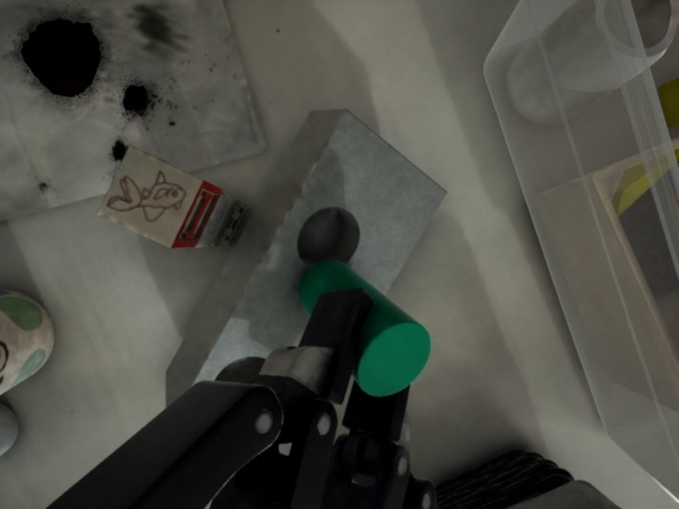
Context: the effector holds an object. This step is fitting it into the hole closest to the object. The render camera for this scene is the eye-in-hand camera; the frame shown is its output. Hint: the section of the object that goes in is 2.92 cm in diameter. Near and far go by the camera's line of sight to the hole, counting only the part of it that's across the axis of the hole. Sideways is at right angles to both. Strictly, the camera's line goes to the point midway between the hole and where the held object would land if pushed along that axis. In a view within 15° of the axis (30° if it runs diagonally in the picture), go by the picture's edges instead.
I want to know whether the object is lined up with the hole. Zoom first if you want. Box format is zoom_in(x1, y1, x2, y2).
zoom_in(230, 160, 490, 420)
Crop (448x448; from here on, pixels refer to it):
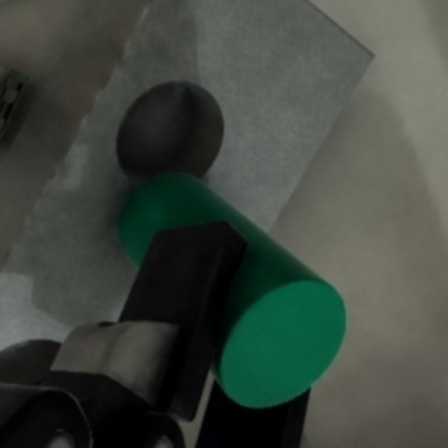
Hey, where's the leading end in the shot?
(166, 220)
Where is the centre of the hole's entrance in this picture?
(172, 138)
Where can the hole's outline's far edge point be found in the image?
(207, 172)
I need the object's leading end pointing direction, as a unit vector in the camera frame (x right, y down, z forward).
[-0.41, -0.34, 0.85]
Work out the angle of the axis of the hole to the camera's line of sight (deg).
29.6 degrees
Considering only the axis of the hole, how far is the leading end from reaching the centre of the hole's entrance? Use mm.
1.9 mm
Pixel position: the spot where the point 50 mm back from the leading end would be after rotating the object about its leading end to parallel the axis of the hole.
(261, 318)
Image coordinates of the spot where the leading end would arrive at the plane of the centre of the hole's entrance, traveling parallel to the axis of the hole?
(163, 217)
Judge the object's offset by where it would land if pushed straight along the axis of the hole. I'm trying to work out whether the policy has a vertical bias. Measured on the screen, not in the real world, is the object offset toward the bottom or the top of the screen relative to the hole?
Bottom
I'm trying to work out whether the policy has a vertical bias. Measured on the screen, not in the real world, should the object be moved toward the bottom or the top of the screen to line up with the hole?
Top
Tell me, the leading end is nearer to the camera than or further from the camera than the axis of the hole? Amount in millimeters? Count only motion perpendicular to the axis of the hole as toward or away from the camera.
further, 14.7 mm
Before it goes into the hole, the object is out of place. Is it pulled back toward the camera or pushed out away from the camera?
Pushed out
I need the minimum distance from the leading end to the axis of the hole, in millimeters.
22.9 mm
